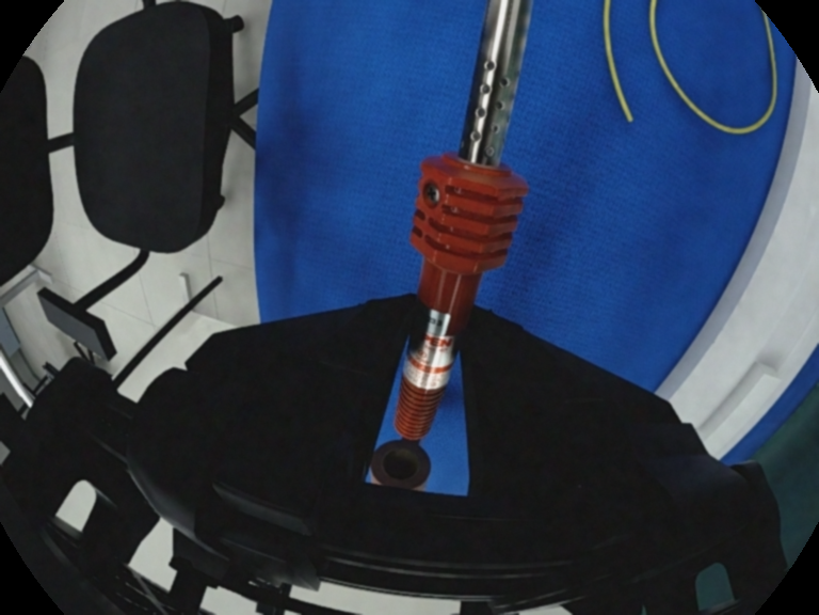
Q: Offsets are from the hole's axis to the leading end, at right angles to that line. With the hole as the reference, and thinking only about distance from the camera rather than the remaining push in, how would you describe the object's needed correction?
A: Closer to the camera
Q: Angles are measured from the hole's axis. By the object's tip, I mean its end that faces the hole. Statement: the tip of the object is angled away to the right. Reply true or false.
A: false
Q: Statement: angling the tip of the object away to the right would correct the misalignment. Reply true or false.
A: true
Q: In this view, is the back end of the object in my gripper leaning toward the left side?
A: No
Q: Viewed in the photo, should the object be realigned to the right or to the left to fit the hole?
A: Left
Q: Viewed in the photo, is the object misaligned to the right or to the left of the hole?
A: Right
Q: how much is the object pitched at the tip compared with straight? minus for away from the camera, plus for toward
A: -5°
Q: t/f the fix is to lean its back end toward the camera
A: false
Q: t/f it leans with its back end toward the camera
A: true
